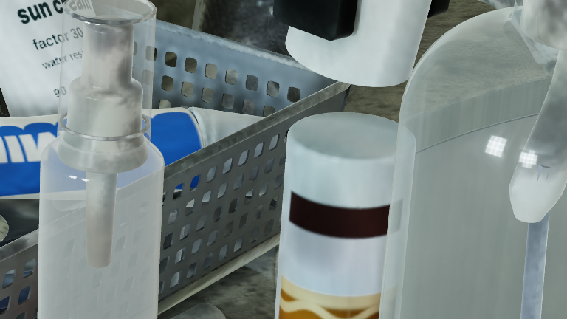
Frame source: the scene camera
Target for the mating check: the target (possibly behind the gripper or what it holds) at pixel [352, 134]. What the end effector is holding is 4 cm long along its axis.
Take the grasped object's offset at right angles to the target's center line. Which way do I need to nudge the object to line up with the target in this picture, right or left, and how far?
Right, 2.8 mm

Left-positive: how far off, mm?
2.8 mm

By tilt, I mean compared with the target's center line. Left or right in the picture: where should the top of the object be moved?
Left

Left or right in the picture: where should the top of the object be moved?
Left

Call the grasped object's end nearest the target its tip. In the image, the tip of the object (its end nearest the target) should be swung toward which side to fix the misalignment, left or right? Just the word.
right

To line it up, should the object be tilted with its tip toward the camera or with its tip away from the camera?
Tilt it 3° with its tip toward the camera.

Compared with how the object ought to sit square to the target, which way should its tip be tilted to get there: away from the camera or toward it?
Toward it

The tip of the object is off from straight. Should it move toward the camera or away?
toward
